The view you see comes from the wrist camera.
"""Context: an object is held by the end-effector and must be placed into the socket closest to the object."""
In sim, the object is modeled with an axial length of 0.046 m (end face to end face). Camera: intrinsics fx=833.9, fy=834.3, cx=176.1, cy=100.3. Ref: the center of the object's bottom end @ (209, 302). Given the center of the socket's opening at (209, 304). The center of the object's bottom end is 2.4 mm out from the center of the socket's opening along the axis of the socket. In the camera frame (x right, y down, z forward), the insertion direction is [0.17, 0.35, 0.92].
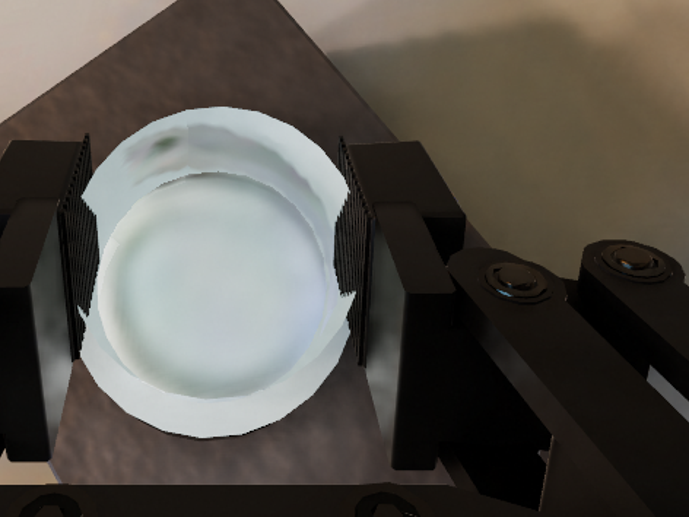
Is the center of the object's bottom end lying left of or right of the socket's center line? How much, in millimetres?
0 mm
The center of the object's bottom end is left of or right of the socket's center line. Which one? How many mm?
0 mm
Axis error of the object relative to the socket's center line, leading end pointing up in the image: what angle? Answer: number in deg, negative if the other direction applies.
1
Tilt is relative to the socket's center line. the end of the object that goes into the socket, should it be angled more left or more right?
right
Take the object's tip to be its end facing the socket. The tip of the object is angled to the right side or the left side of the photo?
It is angled to the left side.
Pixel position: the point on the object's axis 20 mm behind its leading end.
(209, 284)
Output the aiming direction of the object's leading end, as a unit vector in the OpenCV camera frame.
[0.04, 0.34, 0.94]
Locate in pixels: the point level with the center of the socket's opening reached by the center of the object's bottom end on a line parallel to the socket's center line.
(211, 303)
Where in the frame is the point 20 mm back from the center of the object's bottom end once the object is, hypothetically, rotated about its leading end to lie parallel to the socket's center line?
(189, 282)
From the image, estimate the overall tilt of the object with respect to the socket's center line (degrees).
8
